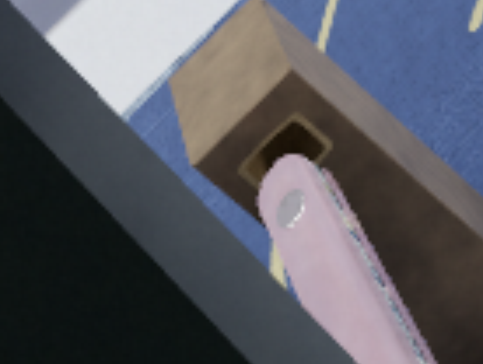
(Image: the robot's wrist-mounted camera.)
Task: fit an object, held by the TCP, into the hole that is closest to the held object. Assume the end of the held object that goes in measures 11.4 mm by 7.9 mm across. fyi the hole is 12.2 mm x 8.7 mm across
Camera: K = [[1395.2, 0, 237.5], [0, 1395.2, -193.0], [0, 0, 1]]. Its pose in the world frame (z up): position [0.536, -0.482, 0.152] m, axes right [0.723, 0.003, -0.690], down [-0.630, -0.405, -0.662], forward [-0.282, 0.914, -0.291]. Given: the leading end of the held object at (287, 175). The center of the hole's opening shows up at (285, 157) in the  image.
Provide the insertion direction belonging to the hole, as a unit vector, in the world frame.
[-0.23, 0.97, 0.00]

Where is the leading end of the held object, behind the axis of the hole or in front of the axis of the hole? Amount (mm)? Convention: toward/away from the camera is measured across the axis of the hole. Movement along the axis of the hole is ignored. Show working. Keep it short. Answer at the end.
Leading end at (287, 175), hole at (285, 157)
Gap along the axis ≈ 7.8 mm
Pushed straight in, it lands at (278, 152)
Its miss has a component of 7.8 px toward the viewer
Scale that way ≈ 5.22 px/mm
Offset = 7.8 / 5.22 = 1.5 mm
=> 1.5 mm in front

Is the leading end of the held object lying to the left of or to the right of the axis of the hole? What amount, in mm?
0.8 mm left

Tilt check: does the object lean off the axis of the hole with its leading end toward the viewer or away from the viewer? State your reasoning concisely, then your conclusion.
If it were straight, the object would be seen about 31° from end-on
It's seen about 39° from end-on
Its back end leans 39 - 31 = 8° away from the viewer, so its leading end points toward the viewer
=> toward

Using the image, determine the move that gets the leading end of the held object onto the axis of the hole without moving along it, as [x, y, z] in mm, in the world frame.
[0.1, 0.0, -1.7]

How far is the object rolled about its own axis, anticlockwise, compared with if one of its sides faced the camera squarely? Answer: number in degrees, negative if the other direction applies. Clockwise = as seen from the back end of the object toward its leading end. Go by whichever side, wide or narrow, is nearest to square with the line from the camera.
28

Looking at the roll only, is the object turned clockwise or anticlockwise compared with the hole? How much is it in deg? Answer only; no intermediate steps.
8° anticlockwise

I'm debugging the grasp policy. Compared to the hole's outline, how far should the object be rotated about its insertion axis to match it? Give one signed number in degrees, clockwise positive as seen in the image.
8°

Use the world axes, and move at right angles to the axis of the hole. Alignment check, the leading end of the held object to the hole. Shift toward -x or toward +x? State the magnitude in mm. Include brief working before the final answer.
Move to the right ≈ 0.8 mm, along [0.88, 0.21, -0.42]
Move away from the viewer ≈ 1.5 mm, along [-0.41, -0.10, -0.91]
x: 0.8 × 0.88 + 1.5 × -0.41 = 0.1 mm
=> 0.1 mm +x

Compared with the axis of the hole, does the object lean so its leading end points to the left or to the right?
left

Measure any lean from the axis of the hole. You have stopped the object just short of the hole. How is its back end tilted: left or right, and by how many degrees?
Right, 4°
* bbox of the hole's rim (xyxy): [242, 117, 328, 197]
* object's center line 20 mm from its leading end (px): (325, 252)
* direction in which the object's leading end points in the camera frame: [-0.26, -0.34, 0.90]
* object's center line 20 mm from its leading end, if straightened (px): (313, 242)
